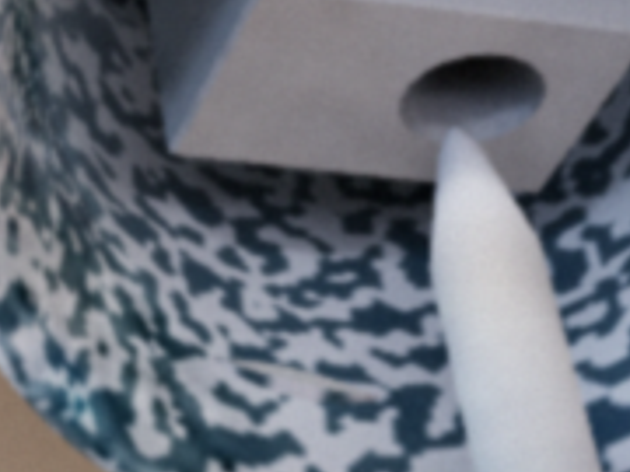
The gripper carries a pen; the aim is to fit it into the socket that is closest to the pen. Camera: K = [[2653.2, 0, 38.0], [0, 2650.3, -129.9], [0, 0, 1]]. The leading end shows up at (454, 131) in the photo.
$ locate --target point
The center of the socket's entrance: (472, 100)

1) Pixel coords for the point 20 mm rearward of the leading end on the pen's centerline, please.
(494, 294)
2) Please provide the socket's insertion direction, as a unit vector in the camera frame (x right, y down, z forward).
[-0.08, -0.74, 0.66]
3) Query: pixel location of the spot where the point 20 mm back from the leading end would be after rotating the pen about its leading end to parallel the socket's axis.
(494, 306)
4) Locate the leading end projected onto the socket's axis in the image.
(474, 109)
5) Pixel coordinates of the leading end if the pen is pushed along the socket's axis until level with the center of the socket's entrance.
(452, 122)
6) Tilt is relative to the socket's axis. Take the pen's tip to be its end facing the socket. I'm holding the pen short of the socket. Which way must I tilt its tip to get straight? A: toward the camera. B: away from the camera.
A
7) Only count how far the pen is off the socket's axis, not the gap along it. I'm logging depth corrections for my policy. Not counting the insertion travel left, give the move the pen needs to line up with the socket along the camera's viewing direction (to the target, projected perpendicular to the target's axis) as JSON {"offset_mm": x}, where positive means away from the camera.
{"offset_mm": -2.9}
